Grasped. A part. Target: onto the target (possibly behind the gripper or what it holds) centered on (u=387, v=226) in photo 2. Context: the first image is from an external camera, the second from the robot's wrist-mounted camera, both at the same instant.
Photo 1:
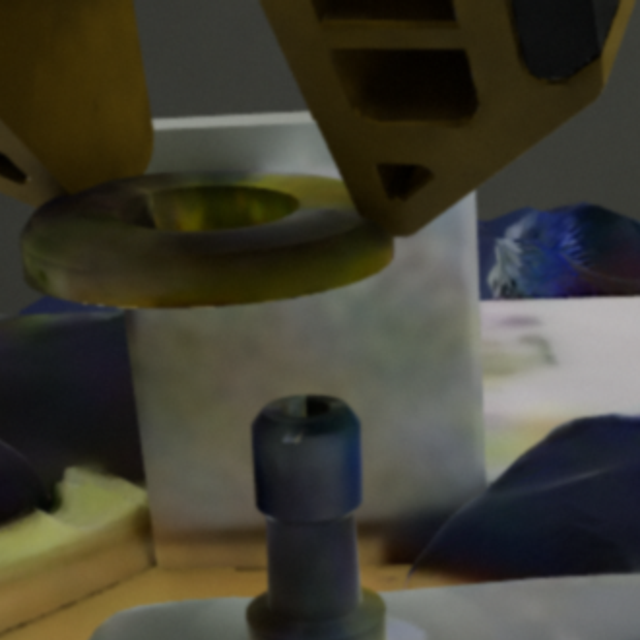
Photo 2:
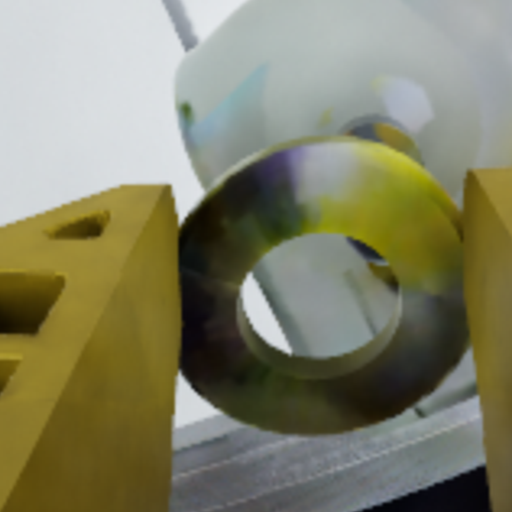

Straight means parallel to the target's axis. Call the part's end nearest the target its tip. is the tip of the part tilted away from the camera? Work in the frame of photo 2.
no
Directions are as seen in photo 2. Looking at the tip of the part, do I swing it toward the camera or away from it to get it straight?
Away
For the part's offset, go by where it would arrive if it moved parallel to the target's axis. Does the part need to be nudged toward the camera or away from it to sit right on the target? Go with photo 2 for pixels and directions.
Toward it
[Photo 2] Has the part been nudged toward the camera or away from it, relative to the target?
Away from it
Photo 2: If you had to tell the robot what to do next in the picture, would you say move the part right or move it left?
I'd say move it right.
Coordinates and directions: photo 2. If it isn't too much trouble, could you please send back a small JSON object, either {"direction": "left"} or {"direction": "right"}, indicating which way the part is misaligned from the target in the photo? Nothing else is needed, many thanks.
{"direction": "left"}
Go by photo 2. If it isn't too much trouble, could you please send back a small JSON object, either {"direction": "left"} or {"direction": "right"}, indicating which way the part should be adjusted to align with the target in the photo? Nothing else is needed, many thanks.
{"direction": "right"}
